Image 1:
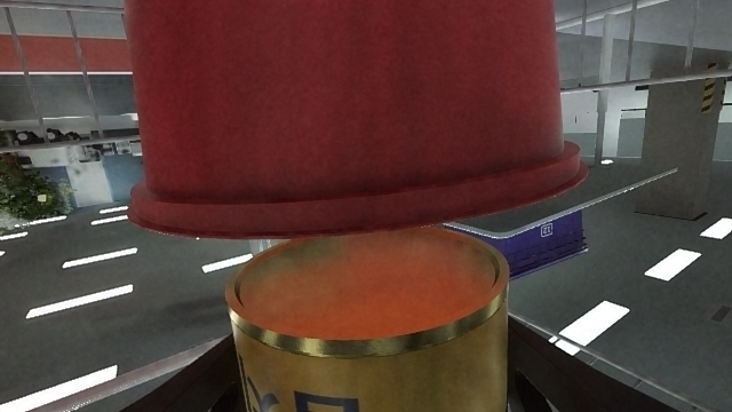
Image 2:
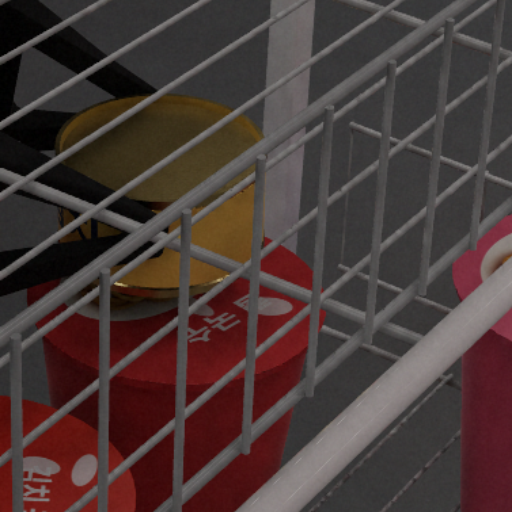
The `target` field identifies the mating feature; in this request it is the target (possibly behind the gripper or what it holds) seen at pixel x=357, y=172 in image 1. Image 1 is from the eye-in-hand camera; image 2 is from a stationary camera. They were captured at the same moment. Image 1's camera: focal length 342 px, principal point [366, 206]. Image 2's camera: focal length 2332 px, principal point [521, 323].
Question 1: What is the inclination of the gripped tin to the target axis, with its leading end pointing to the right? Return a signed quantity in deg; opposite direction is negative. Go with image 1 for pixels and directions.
+1

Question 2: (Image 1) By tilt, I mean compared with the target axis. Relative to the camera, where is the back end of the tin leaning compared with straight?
Toward the camera

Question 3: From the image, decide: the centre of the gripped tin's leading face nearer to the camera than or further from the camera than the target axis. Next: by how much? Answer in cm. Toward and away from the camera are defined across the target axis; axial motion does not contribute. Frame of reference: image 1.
Nearer, 0.69 cm

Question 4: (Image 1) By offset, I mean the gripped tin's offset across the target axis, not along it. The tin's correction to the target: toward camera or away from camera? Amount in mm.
Away from camera, 6.9 mm.
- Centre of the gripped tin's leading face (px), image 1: [366, 260]
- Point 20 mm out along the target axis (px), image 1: [363, 238]
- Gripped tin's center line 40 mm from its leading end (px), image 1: [376, 383]
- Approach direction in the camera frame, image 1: [-0.08, -0.97, -0.24]
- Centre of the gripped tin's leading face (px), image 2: [161, 239]
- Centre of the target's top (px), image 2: [178, 295]
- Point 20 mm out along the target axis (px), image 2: [180, 250]
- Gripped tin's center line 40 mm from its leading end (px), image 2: [161, 145]
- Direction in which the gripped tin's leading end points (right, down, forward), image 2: [-0.09, 0.81, 0.57]
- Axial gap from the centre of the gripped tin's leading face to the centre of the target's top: 2.41 cm
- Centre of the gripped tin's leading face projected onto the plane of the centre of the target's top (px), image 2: [159, 293]
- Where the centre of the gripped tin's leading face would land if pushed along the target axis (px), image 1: [358, 176]
